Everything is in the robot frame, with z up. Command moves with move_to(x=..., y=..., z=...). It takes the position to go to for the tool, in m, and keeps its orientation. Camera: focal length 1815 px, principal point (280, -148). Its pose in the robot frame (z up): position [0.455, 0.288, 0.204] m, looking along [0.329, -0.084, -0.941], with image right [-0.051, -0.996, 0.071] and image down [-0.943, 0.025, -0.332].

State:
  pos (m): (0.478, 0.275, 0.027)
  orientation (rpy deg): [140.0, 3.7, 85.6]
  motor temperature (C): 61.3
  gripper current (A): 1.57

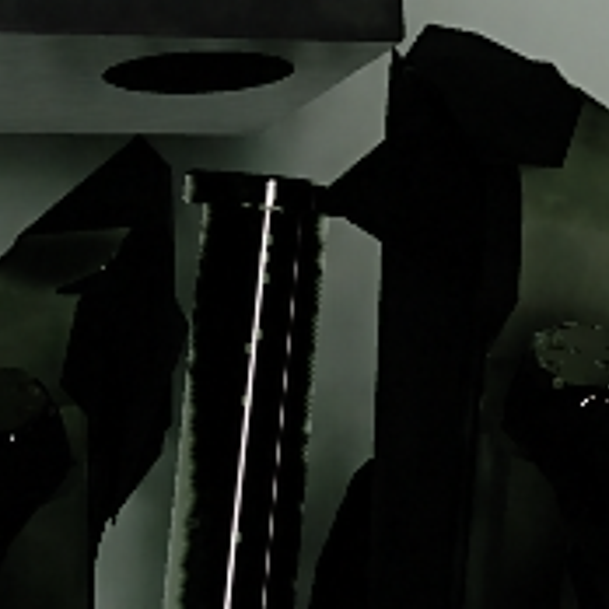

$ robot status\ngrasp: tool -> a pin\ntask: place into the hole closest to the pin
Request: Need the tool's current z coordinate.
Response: 0.027 m
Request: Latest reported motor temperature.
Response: 61.3 C
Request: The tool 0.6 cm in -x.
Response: move_to(x=0.472, y=0.275, z=0.027)
